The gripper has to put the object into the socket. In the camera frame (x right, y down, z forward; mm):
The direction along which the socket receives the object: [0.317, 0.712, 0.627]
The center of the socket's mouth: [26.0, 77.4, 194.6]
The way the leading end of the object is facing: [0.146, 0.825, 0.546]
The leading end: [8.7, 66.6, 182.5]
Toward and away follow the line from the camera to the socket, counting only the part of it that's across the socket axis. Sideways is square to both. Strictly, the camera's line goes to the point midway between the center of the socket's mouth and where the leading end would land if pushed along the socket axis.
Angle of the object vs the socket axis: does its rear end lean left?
no
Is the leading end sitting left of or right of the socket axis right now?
left
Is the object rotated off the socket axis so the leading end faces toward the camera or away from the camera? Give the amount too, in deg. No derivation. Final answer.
toward, 3 degrees
